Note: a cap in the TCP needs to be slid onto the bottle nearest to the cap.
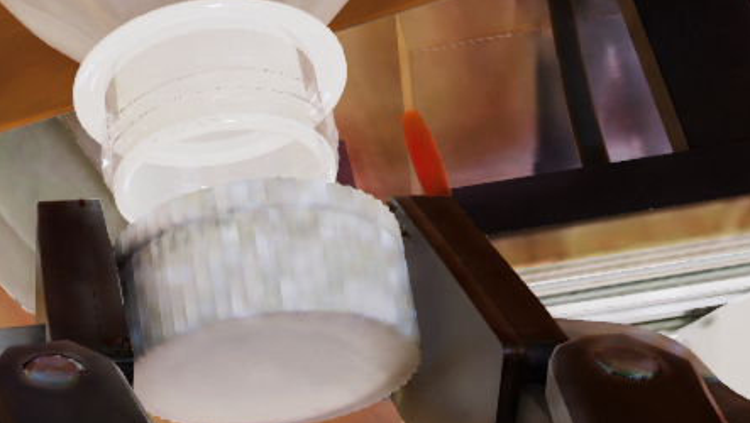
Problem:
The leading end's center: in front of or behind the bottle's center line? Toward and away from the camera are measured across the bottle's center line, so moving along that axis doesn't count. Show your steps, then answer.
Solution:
Leading end at (251, 249), bottle at (224, 187)
Gap along the axis ≈ 11.4 mm
Pushed straight on, it lands at (237, 160)
Its miss has a component of 25.4 px toward the viewer
Scale that way ≈ 4.87 px/mm
Offset = 25.4 / 4.87 = 5.2 mm
=> In front
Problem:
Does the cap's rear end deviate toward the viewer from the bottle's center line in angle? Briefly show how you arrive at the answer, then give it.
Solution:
Leading end at (251, 249)
10 mm back along its center line: (265, 335)
If it were straight, that would be at (265, 333)
The difference has a component of 1.5 px away from the viewer
At about 4.5 px/mm, that's 1.5 / 4.5 = 0.3 mm
Its rear end leans asin(0.3 / 10) = 2° that way, so its leading end points toward the viewer
=> No
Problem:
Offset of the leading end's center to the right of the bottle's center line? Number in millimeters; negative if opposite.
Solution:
1.8
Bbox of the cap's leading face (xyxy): [108, 174, 399, 313]
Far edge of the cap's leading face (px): (261, 311)
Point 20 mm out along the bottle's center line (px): (249, 346)
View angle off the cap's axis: 62 deg
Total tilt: 2 deg
